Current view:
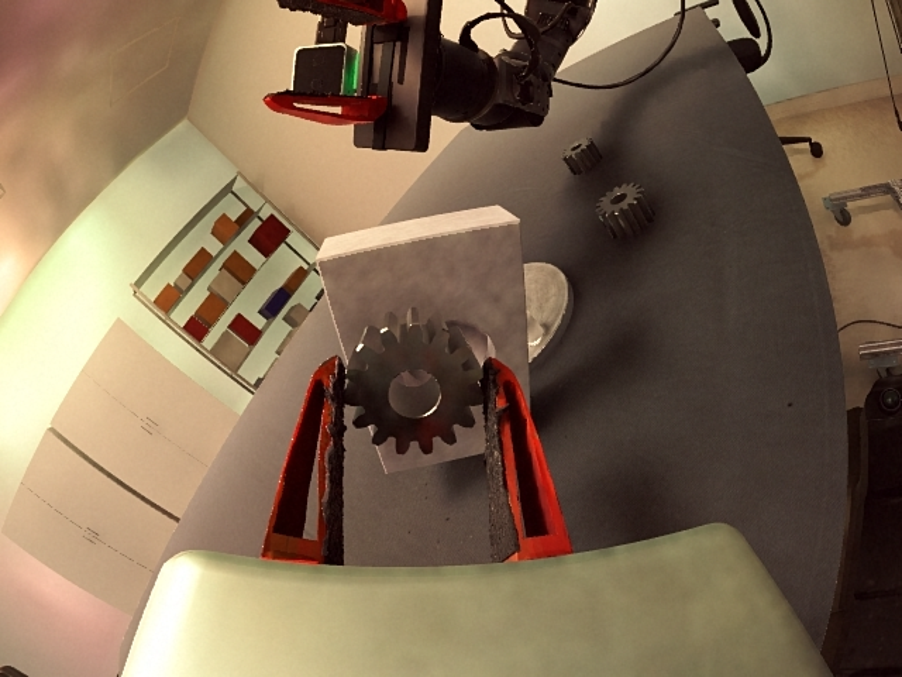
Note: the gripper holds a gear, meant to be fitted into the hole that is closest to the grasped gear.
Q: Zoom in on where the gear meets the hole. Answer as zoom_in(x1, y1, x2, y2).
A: zoom_in(170, 140, 490, 460)
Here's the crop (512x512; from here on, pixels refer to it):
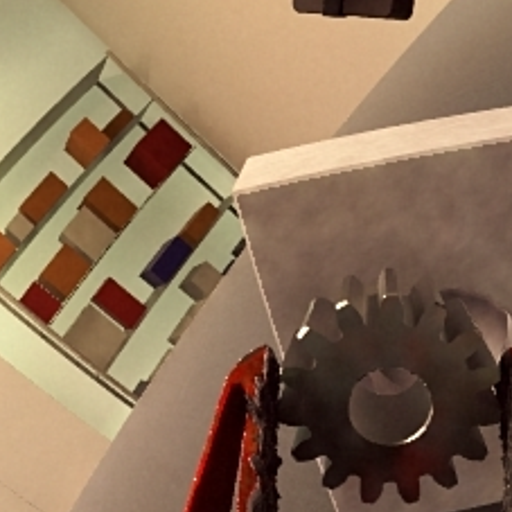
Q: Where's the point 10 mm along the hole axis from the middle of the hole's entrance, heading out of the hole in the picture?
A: (451, 377)
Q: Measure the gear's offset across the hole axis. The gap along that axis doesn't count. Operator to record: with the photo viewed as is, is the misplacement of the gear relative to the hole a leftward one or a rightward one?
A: Leftward
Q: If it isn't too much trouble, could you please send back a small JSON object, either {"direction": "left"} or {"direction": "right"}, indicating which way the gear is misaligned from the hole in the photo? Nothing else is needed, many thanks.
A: {"direction": "left"}
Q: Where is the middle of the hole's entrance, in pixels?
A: (445, 358)
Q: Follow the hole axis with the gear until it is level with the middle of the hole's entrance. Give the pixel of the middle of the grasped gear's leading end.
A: (375, 286)
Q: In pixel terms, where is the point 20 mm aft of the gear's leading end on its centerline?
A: (389, 397)
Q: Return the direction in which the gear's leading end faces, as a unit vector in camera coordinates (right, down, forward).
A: [-0.11, -0.26, 0.96]
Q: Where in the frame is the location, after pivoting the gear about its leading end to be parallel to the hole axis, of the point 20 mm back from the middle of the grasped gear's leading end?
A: (396, 419)
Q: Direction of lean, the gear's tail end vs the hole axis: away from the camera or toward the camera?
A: Toward
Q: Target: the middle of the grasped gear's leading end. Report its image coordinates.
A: (387, 363)
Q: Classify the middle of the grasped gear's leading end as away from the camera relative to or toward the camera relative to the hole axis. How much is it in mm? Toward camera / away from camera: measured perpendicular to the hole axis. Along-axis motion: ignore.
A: Toward, 28 mm
